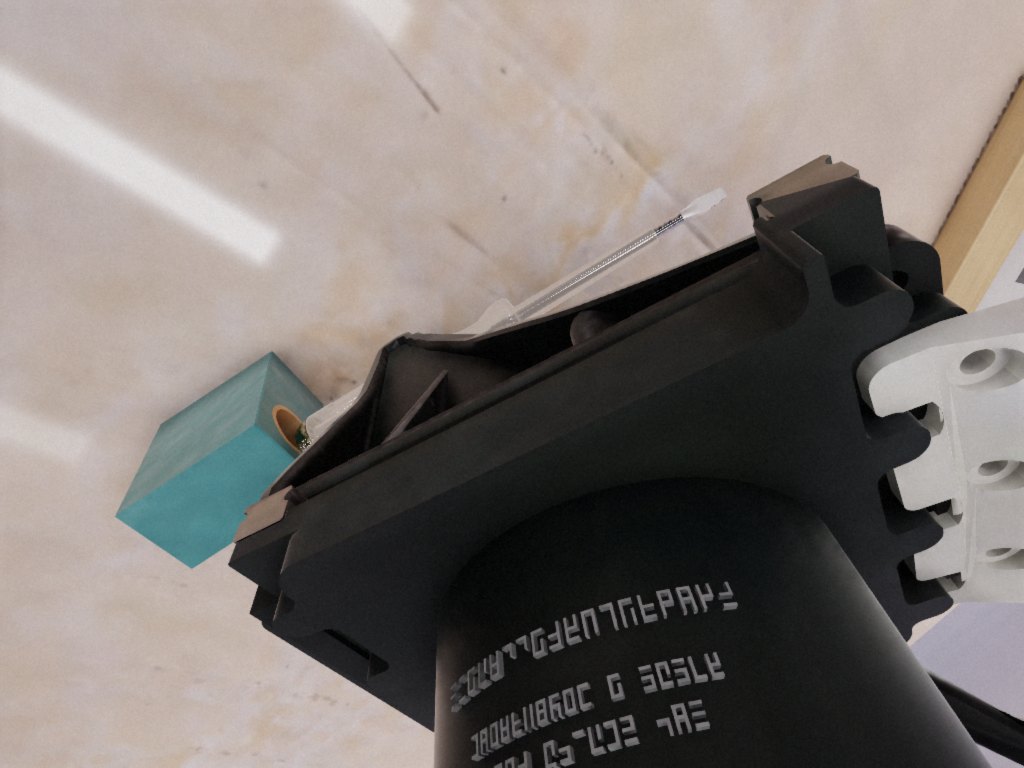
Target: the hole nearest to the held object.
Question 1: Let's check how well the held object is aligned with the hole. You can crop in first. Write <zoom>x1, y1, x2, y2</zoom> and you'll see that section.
<zoom>240, 370, 370, 500</zoom>
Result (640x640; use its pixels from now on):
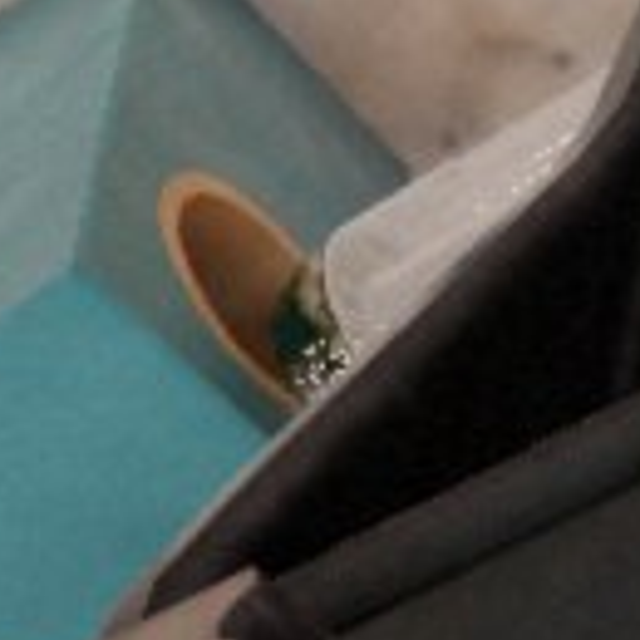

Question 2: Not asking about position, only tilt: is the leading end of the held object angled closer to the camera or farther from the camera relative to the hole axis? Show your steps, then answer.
Leading end at [325, 375]
10 mm back along its center line: [457, 294]
If it were straight, that would be at [460, 286]
The difference has a component of 5.9 px closer to the camera
At about 5.53 px/mm, that's 5.9 / 5.53 = 1.1 mm
Its tail end leans asin(1.1 / 10) = 6° that way, so its leading end points farther from the camera
Answer: farther

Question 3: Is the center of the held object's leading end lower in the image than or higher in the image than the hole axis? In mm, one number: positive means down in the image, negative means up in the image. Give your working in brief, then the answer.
Leading end at [325, 375], hole at [268, 303]
Gap along the axis ≈ 2.4 mm
Pushed straight in, it lands at [293, 396]
Its miss has a component of 91.9 px down in the image
Scale that way ≈ 16.23 px/mm
Offset = 91.9 / 16.23 = 5.7 mm
Answer: 5.7

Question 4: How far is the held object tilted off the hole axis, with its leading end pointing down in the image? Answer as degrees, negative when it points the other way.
-2

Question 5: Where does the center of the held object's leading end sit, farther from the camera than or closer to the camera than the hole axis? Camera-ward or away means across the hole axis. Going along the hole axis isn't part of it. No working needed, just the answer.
closer
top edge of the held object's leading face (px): [267, 289]
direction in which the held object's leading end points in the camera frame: [-0.85, 0.50, 0.13]
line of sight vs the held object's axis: 62°
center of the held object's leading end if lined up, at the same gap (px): [299, 282]
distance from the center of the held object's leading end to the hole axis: 7.8 mm
